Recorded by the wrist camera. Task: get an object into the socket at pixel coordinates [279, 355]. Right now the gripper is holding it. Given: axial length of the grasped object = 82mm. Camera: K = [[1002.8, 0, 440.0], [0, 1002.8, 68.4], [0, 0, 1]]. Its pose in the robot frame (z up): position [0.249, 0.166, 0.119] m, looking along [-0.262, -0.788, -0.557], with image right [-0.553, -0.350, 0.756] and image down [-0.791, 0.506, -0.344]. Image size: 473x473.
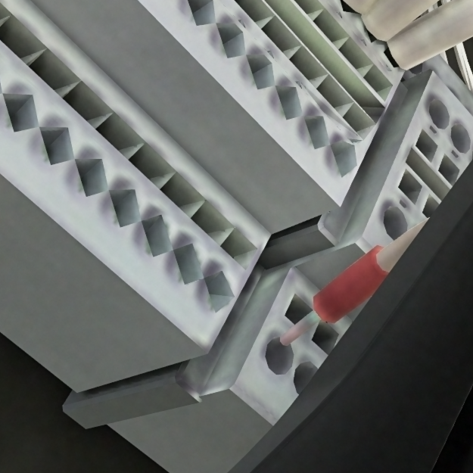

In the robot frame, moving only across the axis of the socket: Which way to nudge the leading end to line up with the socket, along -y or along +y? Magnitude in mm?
-y, 5.8 mm
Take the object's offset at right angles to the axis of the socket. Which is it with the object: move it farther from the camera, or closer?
Move it farther from the camera, 7.9 mm.
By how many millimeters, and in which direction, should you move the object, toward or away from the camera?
7.9 mm away from the camera
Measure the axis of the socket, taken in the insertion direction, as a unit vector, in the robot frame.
[0.00, 0.00, -1.00]
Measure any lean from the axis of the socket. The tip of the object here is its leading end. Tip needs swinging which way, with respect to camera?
Toward the camera.
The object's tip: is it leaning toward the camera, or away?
away
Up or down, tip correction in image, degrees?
Up 14°
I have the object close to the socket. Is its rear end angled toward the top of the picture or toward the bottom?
Top
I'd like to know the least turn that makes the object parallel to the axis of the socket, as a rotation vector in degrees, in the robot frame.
[-5, -13, 0]
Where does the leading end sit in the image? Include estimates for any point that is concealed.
[284, 340]
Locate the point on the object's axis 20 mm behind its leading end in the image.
[396, 255]
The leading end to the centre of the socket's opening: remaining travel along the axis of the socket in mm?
9.9 mm
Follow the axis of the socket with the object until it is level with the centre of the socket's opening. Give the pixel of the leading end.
[226, 357]
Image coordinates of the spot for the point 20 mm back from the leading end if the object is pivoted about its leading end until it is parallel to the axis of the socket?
[421, 300]
